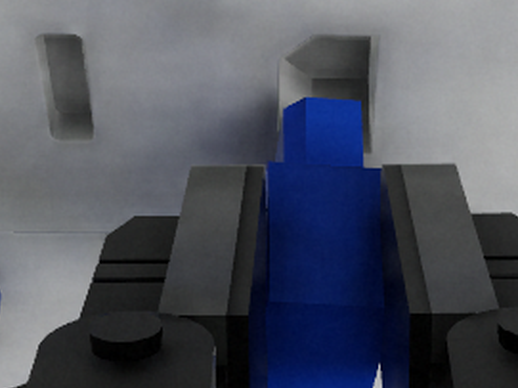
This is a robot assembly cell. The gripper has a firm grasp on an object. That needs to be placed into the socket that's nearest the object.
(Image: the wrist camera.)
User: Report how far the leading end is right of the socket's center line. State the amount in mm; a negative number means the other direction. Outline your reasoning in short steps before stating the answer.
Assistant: Leading end at (313, 149), socket at (327, 97)
Gap along the axis ≈ 4.0 mm
Pushed straight in, it lands at (313, 120)
Its miss has a component of 14.0 px left
Scale that way ≈ 9.47 px/mm
Offset = 14.0 / 9.47 = 1.5 mm
Answer: -1.5
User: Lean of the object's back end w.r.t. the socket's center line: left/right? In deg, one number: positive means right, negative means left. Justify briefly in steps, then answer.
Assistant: Leading end at (313, 149)
20 mm back along its center line: (316, 307)
If it were straight, that would be at (314, 307)
The difference has a component of 2.3 px right
At about 10.21 px/mm, that's 2.3 / 10.21 = 0.2 mm
Its back end leans asin(0.2 / 20) = 1° that way, so its leading end points left
Answer: 1
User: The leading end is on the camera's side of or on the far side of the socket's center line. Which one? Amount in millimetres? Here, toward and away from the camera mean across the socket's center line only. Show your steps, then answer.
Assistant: Leading end at (313, 149), socket at (327, 97)
Gap along the axis ≈ 4.0 mm
Pushed straight in, it lands at (313, 120)
Its miss has a component of 23.0 px away from the camera
Scale that way ≈ 6.2 px/mm
Offset = 23.0 / 6.2 = 3.7 mm
Answer: far side, 3.7 mm
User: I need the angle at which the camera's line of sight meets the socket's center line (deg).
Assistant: 49°
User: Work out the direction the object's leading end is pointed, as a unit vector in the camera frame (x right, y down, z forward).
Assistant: [-0.03, -0.79, 0.61]
